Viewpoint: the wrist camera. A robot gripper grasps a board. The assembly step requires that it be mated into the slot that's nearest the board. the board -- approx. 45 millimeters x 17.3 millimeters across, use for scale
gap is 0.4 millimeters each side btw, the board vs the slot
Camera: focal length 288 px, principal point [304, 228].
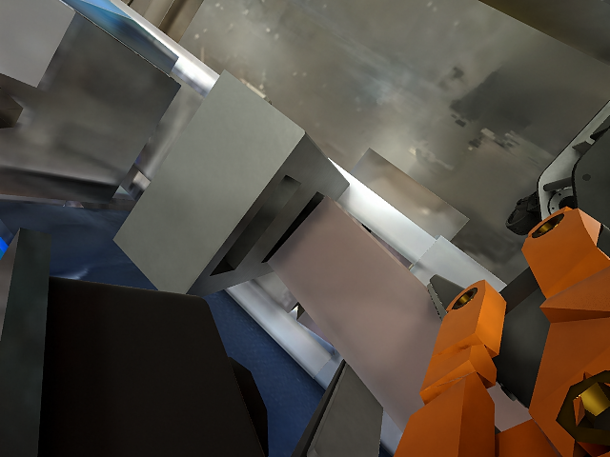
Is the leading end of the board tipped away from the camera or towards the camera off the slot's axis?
away
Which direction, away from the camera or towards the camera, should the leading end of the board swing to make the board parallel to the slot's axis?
towards
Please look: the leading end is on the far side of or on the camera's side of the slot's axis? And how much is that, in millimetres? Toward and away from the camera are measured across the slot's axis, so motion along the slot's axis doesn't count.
0 mm
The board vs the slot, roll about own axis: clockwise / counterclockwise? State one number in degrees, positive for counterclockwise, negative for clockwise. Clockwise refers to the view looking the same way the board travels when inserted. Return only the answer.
1
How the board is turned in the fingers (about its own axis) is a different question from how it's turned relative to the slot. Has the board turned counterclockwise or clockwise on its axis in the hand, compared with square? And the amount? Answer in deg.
0°
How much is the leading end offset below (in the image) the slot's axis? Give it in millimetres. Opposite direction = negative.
-2
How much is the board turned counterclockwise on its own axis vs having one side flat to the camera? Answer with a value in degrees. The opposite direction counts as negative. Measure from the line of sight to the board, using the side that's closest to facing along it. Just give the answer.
14
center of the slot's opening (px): [293, 228]
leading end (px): [303, 231]
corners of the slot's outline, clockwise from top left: [317, 191], [325, 195], [274, 259], [260, 263]
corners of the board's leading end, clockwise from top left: [326, 195], [338, 203], [283, 262], [266, 262]
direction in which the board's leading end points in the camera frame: [-0.62, -0.67, 0.40]
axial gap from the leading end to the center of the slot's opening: 5 mm
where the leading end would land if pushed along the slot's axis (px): [296, 225]
